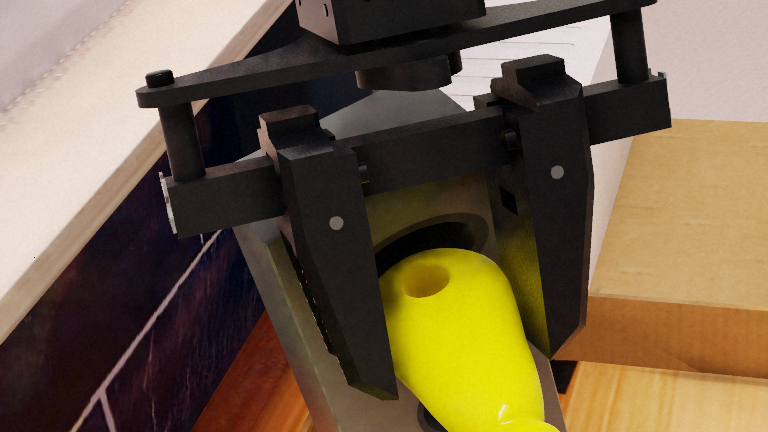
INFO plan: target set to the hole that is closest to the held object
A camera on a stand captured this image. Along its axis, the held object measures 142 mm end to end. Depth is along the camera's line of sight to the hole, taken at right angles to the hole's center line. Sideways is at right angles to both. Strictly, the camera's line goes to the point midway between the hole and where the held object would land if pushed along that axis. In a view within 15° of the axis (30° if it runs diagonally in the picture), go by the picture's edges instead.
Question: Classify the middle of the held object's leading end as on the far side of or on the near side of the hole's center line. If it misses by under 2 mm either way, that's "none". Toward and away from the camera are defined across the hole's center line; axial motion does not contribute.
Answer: none
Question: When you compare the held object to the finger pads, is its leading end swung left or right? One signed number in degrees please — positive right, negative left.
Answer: -3.9
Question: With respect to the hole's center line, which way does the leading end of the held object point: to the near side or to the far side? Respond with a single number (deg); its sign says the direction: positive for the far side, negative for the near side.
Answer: -7.2
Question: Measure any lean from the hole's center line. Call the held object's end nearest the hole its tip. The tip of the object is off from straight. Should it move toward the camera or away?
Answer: away
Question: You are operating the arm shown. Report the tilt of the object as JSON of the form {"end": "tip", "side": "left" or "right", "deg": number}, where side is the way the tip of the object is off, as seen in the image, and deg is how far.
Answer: {"end": "tip", "side": "right", "deg": 10.7}
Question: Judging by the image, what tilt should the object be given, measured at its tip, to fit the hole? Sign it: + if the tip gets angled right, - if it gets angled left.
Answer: -10.7°
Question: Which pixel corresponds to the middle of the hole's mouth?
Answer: (410, 266)
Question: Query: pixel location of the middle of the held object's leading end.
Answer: (412, 263)
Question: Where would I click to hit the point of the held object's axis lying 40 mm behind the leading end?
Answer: (485, 395)
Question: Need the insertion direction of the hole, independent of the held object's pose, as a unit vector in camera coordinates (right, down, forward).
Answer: [-0.43, -0.44, 0.79]
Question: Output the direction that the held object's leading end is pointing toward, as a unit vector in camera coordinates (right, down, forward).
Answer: [-0.35, -0.63, 0.70]
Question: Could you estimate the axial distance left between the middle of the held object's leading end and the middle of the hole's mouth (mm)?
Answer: 1.6 mm
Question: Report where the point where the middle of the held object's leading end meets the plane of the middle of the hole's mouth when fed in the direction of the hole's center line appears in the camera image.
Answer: (409, 260)
